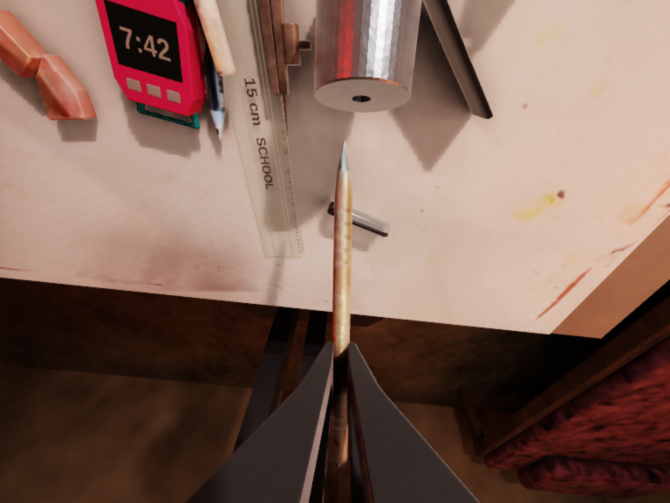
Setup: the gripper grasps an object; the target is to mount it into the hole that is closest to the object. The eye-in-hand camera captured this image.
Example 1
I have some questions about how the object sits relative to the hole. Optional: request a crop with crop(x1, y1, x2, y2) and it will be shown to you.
crop(270, 80, 450, 260)
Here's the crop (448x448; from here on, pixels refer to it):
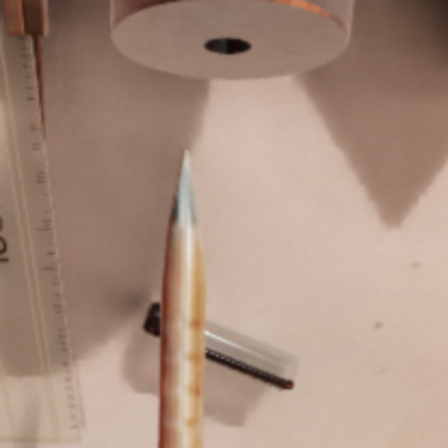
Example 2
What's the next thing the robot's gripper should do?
Tilt the object's tail end 2° to the left and 12° away from the viewer, pivoting on its leading end. Shift the object 5.5 mm to the right and 0.5 mm away from the viewer. Then slide it straight in.
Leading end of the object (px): (185, 151)
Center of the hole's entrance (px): (227, 46)
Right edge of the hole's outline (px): (251, 47)
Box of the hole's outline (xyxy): [204, 38, 251, 54]
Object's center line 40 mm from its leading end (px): (180, 401)
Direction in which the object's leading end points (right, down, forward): [0.02, -1.00, -0.07]
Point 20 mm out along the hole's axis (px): (217, 186)
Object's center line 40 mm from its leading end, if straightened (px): (172, 395)
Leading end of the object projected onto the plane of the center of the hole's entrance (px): (191, 43)
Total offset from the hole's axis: 5.6 mm
